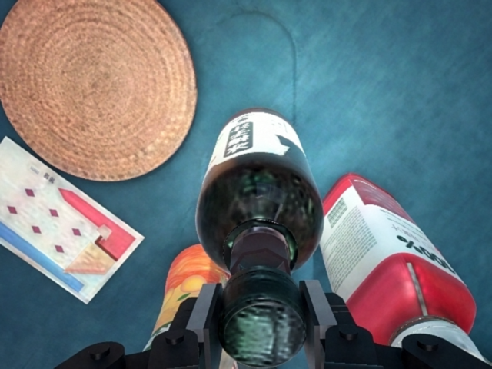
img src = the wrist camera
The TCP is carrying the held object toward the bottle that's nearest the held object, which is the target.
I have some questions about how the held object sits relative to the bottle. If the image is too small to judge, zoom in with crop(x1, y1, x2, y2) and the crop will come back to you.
crop(170, 219, 320, 369)
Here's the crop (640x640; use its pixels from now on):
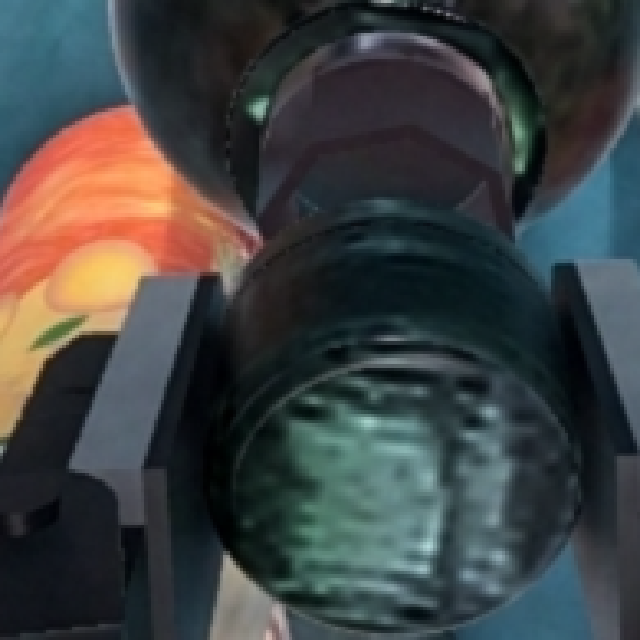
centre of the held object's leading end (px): (389, 345)
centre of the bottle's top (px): (387, 240)
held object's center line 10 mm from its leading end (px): (392, 422)
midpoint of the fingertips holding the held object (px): (392, 405)
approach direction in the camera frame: [0.02, -0.34, 0.94]
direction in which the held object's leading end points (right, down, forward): [0.01, -0.35, 0.94]
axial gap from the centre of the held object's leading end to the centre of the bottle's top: 11.0 mm
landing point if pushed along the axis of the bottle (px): (387, 271)

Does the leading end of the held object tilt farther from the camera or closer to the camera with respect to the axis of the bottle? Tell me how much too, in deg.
0°

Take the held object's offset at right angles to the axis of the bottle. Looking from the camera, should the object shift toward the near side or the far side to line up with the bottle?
Near side

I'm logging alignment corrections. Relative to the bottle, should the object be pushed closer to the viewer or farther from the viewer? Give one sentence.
It should be pushed closer to the viewer.
